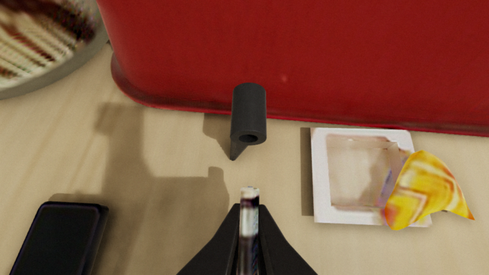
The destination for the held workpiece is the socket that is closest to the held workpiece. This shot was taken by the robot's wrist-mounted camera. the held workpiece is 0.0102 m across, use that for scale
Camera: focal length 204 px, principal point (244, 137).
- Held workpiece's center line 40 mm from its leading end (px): (247, 270)

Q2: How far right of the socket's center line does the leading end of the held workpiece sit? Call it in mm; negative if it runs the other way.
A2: 1.5
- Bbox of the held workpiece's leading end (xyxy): [240, 185, 259, 186]
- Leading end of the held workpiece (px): (250, 186)
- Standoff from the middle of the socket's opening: 28.5 mm

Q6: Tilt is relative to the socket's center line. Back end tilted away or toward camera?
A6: away

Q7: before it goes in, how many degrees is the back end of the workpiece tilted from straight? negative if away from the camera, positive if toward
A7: -8°
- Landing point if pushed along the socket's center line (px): (250, 138)
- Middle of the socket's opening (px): (248, 138)
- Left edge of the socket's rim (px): (238, 138)
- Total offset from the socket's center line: 1.6 mm
